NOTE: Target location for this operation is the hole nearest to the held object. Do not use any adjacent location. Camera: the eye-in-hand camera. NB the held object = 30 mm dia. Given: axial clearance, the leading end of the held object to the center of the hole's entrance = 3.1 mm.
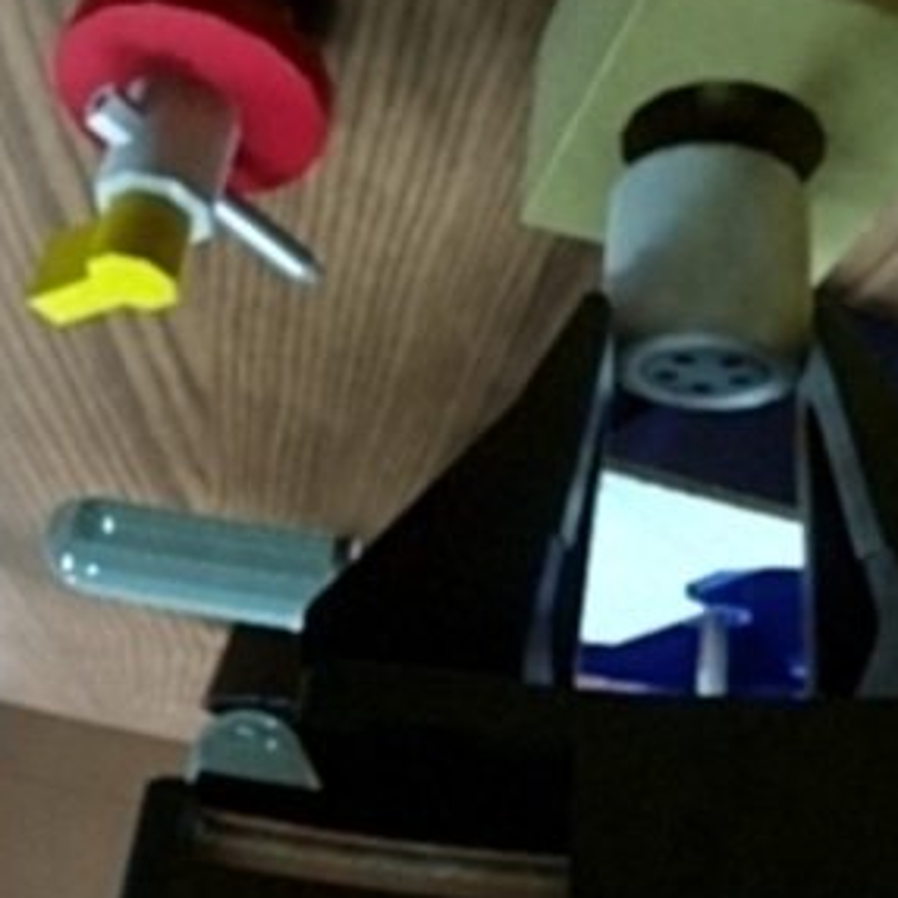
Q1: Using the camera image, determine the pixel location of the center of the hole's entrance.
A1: (723, 147)
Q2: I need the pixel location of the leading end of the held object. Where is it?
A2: (712, 192)
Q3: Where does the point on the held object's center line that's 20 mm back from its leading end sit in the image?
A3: (707, 310)
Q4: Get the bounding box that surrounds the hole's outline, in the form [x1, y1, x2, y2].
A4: [619, 79, 826, 207]
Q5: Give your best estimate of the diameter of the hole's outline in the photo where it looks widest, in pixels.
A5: 207
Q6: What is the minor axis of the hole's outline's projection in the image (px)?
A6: 128
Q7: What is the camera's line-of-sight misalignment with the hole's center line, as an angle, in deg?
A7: 52
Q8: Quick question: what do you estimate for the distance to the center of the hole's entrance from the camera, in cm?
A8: 18.1 cm
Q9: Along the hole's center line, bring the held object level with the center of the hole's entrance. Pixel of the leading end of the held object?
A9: (712, 176)
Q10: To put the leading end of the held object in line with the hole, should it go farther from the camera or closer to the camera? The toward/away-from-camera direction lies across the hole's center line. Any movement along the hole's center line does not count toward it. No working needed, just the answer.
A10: closer
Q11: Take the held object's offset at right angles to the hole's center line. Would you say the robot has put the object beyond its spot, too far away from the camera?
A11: Yes
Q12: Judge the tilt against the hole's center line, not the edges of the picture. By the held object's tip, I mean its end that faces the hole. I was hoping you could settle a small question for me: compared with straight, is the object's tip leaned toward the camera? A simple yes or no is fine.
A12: Yes
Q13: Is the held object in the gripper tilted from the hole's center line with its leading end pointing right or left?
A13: right
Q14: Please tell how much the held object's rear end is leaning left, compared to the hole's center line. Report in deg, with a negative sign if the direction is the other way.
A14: +2
